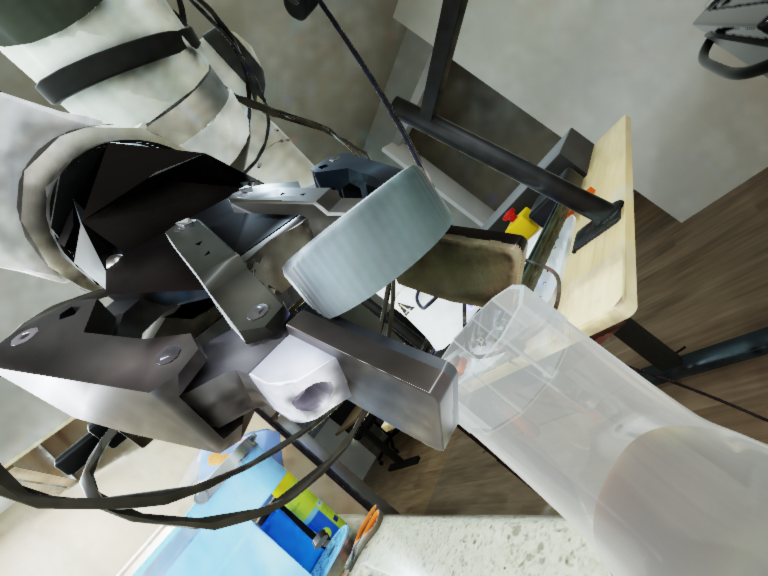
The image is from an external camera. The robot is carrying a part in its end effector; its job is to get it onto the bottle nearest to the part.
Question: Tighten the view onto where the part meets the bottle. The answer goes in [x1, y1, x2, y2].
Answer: [310, 110, 630, 430]
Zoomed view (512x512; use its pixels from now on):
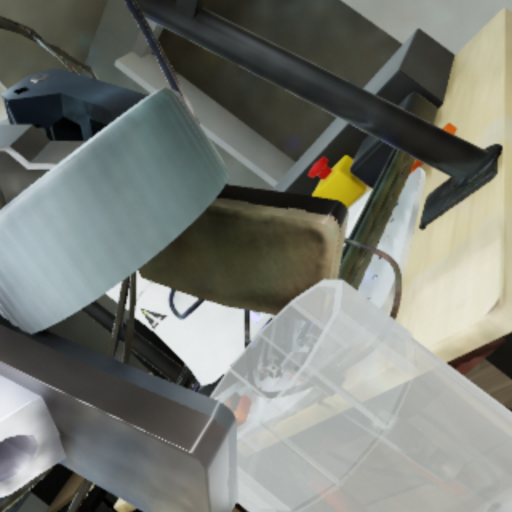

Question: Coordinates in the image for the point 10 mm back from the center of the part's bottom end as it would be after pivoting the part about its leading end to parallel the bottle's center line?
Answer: (70, 211)

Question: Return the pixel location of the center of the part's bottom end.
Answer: (118, 250)

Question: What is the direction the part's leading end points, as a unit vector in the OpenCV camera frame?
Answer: [0.60, 0.77, 0.22]

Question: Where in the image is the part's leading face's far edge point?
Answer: (109, 234)

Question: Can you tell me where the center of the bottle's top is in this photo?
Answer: (259, 367)

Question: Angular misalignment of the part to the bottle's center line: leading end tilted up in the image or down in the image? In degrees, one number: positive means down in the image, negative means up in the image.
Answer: +14

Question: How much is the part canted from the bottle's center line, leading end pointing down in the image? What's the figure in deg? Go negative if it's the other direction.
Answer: +14

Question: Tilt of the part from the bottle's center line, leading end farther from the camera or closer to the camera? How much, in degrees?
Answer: 17° farther

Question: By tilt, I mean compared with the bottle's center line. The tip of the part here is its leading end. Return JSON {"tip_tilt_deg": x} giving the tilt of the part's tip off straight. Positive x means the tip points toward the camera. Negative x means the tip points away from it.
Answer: {"tip_tilt_deg": -17}

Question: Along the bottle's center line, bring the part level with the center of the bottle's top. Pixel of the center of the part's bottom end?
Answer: (261, 364)

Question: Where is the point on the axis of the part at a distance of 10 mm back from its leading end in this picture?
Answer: (79, 198)

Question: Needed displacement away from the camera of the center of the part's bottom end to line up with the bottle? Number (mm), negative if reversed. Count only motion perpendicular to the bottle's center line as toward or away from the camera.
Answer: -0.3

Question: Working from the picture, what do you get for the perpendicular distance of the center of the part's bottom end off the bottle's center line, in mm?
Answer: 0.7
